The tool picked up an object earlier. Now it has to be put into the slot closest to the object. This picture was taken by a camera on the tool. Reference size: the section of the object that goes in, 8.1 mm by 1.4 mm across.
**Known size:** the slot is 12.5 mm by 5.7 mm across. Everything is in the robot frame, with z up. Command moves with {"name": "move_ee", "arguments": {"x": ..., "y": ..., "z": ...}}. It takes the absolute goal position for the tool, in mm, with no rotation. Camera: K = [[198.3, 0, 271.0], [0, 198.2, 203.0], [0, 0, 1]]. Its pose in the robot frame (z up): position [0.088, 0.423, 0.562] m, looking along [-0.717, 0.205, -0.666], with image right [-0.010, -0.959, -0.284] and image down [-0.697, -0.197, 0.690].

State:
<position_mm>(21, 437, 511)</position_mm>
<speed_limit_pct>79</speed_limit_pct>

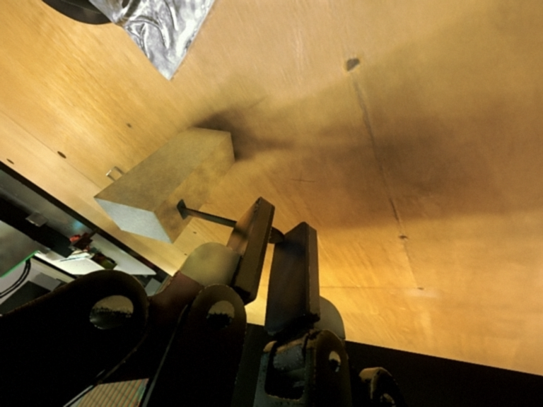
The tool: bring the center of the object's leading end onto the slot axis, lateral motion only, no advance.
{"name": "move_ee", "arguments": {"x": 19, "y": 437, "z": 509}}
